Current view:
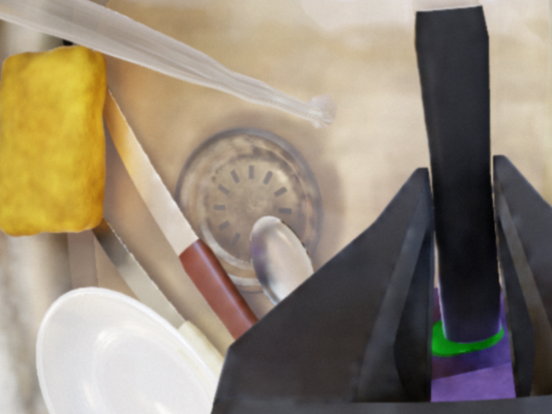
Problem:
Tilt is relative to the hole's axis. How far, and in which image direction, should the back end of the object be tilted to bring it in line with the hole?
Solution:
5° to the left

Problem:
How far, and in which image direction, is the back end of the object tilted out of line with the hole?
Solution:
5° to the right

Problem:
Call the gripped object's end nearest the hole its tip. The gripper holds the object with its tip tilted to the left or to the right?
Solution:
The tip is tilted to the left.

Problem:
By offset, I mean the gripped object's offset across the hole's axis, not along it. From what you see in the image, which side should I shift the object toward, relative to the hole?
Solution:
The left

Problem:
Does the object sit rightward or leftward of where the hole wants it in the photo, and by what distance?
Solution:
Rightward, 2.7 mm

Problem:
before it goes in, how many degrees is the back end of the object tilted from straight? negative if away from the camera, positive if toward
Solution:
+2°

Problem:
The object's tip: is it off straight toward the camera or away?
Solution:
Away, by 2°.

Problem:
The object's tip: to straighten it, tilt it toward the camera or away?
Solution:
Toward, by 2°.

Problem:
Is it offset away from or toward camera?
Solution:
Toward

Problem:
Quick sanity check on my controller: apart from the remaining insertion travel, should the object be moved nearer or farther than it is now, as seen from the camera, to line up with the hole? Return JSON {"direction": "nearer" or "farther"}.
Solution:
{"direction": "farther"}
